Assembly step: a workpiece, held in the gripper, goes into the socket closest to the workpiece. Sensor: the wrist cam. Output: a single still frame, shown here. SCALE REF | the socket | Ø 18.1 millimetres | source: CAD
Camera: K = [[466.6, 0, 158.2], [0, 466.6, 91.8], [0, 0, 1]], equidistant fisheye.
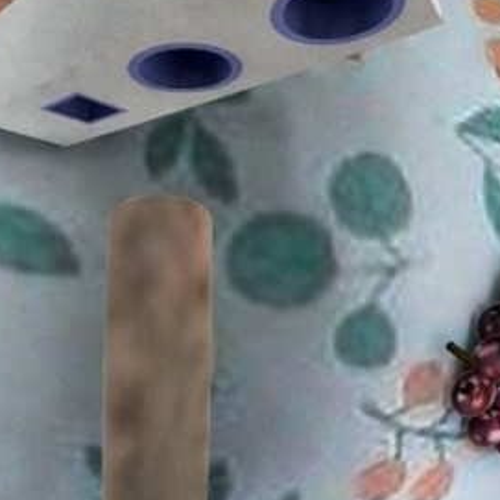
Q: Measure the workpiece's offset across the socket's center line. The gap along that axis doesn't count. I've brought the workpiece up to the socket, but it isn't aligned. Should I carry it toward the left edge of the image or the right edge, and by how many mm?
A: The right edge, 4.2 mm
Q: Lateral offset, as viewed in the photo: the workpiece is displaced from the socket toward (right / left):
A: Left
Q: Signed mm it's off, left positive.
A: 4.2 mm
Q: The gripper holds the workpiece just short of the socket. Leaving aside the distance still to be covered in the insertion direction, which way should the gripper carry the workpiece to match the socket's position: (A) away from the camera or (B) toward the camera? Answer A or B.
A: A
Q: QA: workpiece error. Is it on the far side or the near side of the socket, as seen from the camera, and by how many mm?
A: Near side, 3.3 mm
